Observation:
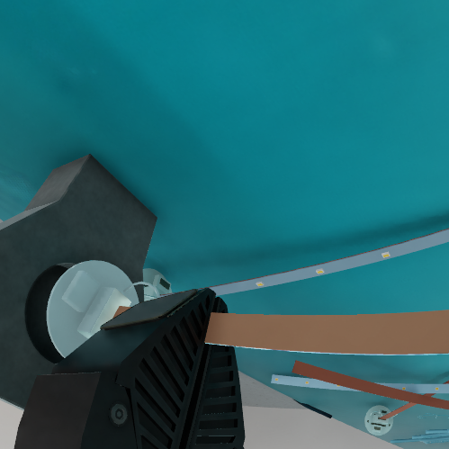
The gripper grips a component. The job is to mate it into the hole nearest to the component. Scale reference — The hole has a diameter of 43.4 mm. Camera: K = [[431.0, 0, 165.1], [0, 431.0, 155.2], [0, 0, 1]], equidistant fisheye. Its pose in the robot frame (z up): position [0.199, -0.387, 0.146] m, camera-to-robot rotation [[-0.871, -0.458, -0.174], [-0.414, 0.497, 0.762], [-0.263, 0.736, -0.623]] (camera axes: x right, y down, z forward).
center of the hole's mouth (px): (70, 314)
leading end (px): (94, 314)
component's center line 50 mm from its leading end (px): (191, 324)
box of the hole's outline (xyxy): [24, 262, 110, 366]
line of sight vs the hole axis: 36 degrees
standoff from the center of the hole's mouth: 16.6 mm
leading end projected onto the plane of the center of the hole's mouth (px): (69, 314)

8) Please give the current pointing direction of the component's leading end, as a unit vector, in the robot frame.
[0.39, 0.92, -0.09]

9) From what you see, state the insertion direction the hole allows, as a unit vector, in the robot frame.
[0.42, 0.91, 0.00]

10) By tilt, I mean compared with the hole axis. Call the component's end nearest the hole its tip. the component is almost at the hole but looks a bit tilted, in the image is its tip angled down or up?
its tip is angled up.

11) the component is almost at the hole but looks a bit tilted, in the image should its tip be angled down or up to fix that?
its tip should be angled down.

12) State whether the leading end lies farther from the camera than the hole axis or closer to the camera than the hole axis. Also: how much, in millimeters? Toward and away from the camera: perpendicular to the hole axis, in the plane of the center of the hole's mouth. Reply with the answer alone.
closer, 0.8 mm

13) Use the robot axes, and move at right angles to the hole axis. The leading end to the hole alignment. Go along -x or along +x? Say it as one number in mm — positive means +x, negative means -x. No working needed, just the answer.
-0.8

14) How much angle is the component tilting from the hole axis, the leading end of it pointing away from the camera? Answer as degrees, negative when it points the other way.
4

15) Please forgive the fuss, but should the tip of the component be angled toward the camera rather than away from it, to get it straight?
Yes
